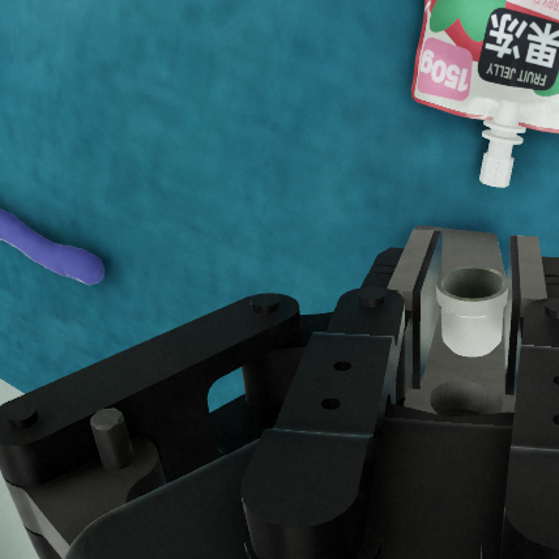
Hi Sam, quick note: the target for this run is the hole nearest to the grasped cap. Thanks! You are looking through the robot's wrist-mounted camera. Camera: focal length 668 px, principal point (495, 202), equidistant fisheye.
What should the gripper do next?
Tilt the grasped cap's rear end 6° right and 4° farther from the camera, pivoting on its leading end. Move the grasped cap 11.4 mm farther from the camera. Then slide it straight in.
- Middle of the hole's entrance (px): (466, 402)
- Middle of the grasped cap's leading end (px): (471, 342)
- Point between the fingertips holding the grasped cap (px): (472, 282)
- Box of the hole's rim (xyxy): [429, 380, 503, 425]
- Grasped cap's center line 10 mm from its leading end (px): (472, 307)
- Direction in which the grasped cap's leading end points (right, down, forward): [-0.03, 0.92, 0.38]
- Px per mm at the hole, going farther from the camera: 2.1
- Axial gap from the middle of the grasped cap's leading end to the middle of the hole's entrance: 25.8 mm
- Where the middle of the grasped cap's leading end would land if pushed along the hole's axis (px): (459, 426)
